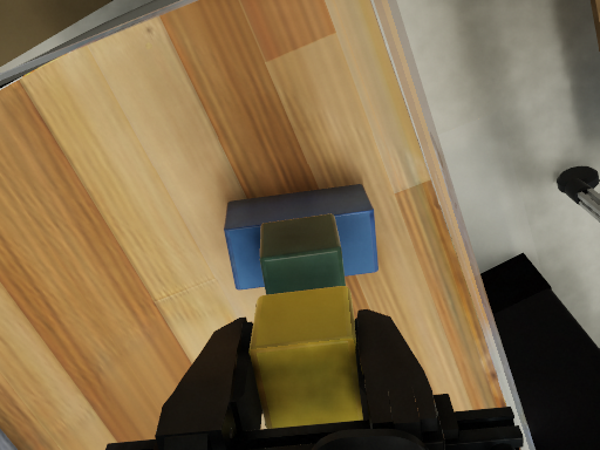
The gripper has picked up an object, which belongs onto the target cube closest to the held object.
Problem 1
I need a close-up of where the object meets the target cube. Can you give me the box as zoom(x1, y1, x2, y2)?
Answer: zoom(160, 150, 420, 410)
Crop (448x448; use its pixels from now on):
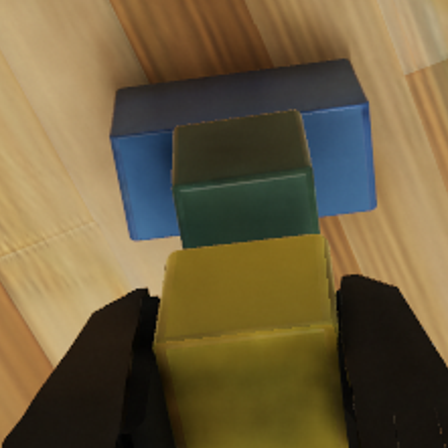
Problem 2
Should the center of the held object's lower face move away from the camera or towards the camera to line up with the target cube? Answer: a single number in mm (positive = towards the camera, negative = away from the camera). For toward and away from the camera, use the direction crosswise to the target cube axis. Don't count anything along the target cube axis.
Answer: 0.2
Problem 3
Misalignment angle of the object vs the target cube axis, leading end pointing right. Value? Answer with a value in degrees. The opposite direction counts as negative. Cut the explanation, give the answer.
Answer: 4
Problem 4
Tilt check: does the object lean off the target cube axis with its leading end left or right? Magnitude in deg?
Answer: Right, 4°
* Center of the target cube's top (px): (251, 241)
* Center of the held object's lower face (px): (257, 308)
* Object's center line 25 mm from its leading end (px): (256, 393)
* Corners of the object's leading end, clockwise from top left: (165, 248), (327, 229), (345, 364), (193, 381)
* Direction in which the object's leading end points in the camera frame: [0.02, -0.41, 0.91]
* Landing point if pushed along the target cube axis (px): (250, 242)
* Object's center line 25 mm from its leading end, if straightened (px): (266, 395)
